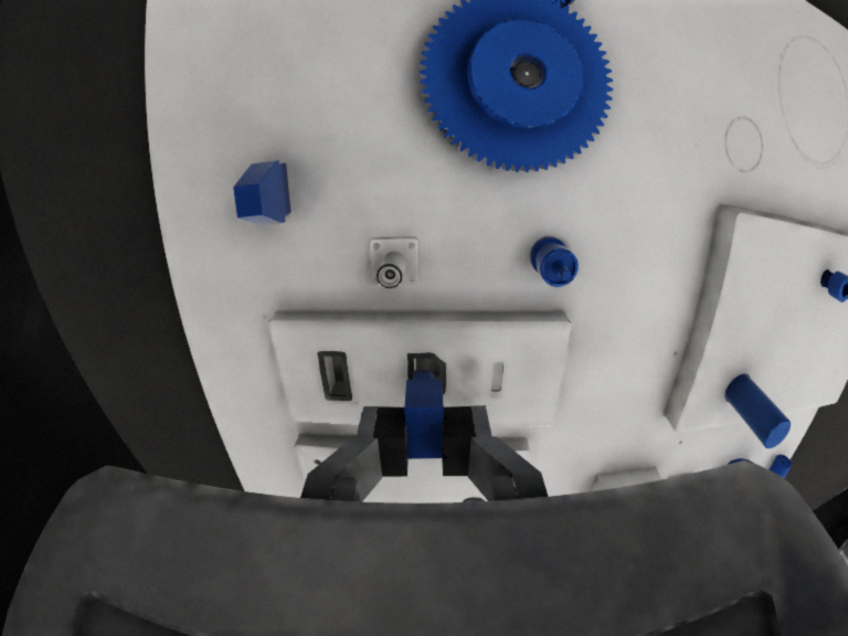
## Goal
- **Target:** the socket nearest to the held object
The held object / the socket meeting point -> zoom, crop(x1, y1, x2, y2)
crop(350, 320, 490, 460)
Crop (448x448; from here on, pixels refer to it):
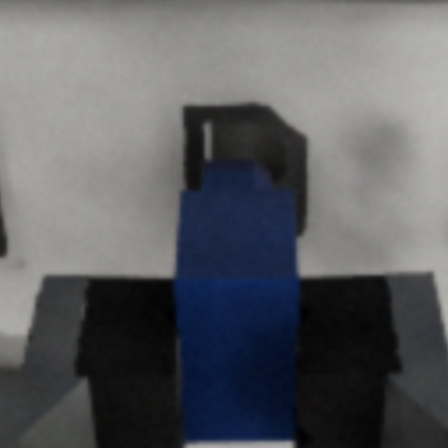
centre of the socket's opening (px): (245, 186)
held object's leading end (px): (239, 221)
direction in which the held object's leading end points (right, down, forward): [0.00, -0.37, 0.93]
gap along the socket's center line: 7.2 mm
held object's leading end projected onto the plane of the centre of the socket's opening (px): (241, 187)

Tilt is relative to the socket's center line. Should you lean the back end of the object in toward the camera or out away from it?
away

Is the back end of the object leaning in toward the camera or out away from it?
toward
